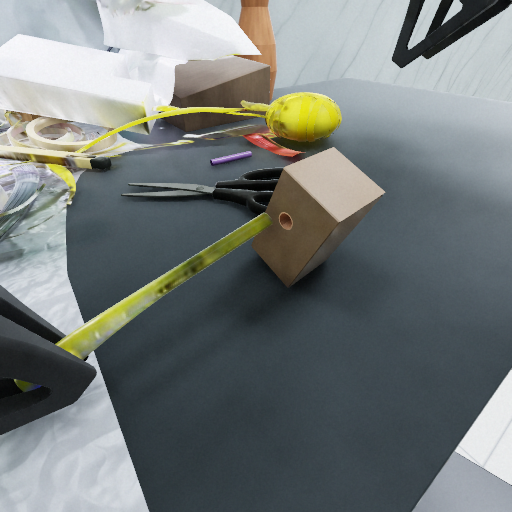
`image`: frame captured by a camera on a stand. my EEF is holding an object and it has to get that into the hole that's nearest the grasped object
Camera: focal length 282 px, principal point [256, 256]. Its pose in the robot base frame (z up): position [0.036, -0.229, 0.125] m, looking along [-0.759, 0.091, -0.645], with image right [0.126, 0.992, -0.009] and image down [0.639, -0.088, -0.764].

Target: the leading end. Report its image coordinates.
[268, 217]
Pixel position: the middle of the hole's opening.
[285, 221]
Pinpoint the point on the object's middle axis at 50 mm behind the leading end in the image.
[187, 272]
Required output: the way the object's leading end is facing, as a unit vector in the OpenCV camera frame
[0.73, -0.53, 0.42]
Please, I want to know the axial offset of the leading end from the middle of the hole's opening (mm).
6.3 mm
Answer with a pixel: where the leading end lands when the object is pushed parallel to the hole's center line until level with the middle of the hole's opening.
[277, 213]
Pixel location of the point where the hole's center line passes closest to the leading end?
[277, 225]
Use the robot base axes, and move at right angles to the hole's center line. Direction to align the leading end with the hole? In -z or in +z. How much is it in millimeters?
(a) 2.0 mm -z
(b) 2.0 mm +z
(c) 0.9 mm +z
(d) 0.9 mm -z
a
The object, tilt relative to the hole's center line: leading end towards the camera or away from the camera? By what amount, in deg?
towards, 5 deg
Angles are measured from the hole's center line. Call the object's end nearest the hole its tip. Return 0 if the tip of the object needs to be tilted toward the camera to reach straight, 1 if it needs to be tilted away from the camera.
1
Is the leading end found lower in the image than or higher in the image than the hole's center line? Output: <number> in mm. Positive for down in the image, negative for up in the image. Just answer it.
-5.5
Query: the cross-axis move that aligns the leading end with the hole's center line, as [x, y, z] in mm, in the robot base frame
[4.9, 3.4, -2.0]
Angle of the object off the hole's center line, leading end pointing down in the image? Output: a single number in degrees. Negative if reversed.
-5
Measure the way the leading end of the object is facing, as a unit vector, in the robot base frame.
[-0.57, 0.81, 0.13]
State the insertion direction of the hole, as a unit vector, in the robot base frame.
[-0.58, 0.82, 0.00]
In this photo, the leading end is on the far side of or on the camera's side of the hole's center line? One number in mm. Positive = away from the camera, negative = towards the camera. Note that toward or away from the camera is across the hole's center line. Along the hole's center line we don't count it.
3.0
